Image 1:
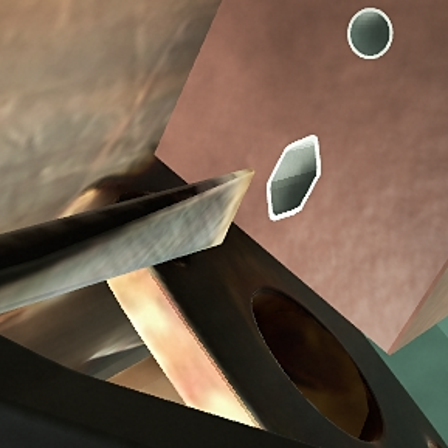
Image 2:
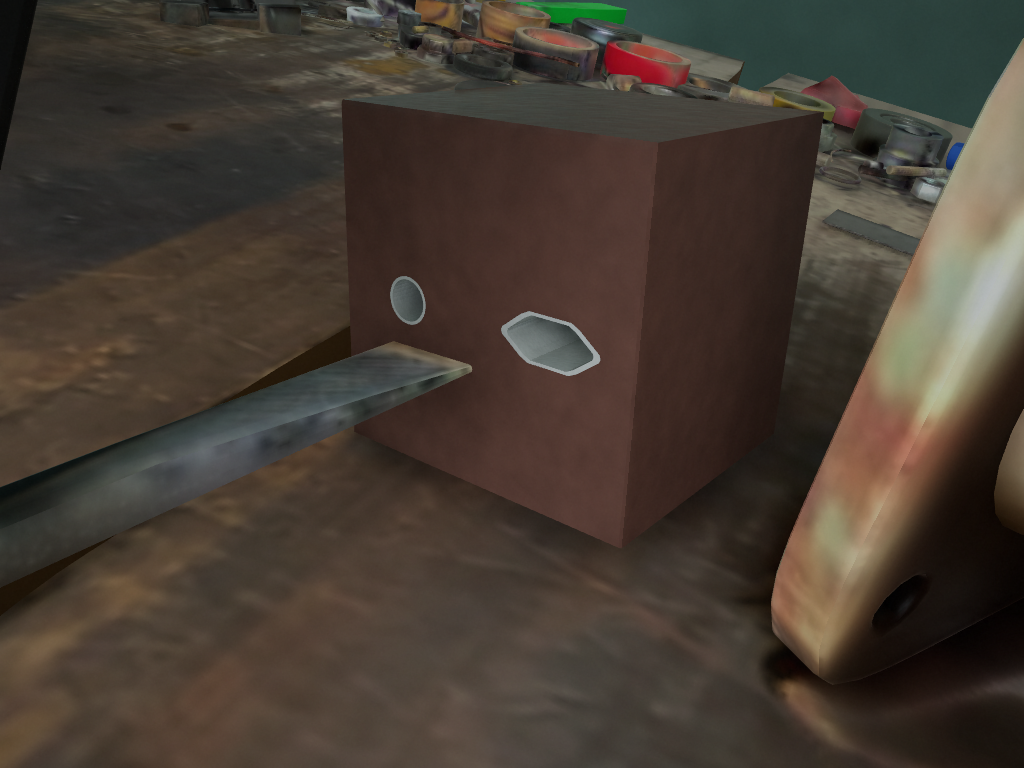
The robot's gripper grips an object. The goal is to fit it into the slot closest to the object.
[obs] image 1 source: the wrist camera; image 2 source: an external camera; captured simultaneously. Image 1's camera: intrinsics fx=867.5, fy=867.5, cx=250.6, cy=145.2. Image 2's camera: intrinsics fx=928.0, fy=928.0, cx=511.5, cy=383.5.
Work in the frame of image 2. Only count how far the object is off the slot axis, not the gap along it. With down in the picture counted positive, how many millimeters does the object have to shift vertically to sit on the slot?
5.1 mm
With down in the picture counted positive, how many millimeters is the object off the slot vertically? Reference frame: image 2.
-5.1 mm
